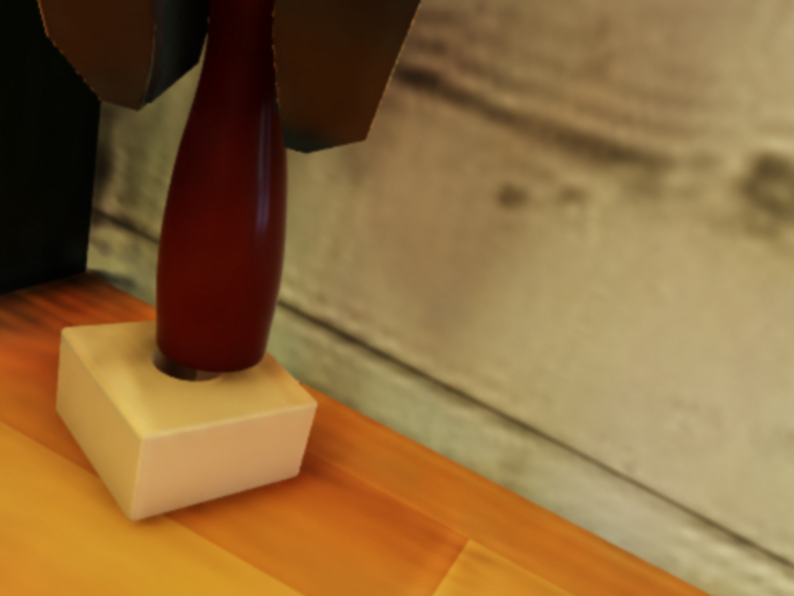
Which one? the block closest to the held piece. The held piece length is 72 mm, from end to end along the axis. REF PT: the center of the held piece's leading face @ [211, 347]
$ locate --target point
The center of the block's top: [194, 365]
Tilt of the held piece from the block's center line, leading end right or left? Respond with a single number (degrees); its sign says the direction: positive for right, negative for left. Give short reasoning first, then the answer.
Leading end at [211, 347]
50 mm back along its center line: [251, 29]
If it were straight, that would be at [269, 36]
The difference has a component of 19.0 px left
At about 8.08 px/mm, that's 19.0 / 8.08 = 2.4 mm
Its top leans asin(2.4 / 50) = 3° that way, so its leading end points right
Answer: +3

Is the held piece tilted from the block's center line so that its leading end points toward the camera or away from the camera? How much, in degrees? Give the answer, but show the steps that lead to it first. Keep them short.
Leading end at [211, 347]
50 mm back along its center line: [251, 29]
If it were straight, that would be at [269, 36]
The difference has a component of 1.4 px away from the camera
At about 1.14 px/mm, that's 1.4 / 1.14 = 1.2 mm
Its top leans asin(1.2 / 50) = 1° that way, so its leading end points toward the camera
Answer: toward, 1°

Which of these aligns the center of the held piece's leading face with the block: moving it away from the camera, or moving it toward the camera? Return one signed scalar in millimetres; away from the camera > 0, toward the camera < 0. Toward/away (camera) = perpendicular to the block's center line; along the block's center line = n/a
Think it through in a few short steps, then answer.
Leading end at [211, 347], block at [194, 365]
Gap along the axis ≈ 1.6 mm
Pushed straight on, it lands at [210, 355]
Its miss has a component of 12.9 px away from the camera
Scale that way ≈ 3.17 px/mm
Offset = 12.9 / 3.17 = 4.1 mm
Answer: -4.1

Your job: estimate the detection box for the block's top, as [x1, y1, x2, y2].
[59, 313, 320, 437]

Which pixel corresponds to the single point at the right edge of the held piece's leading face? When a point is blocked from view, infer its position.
[265, 354]

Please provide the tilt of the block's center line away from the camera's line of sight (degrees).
58°

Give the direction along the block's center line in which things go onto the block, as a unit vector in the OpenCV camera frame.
[-0.34, 0.82, 0.46]

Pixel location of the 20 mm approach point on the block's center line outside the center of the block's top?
[213, 254]

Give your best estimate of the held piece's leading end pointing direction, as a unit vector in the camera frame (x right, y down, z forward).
[-0.29, 0.84, 0.46]
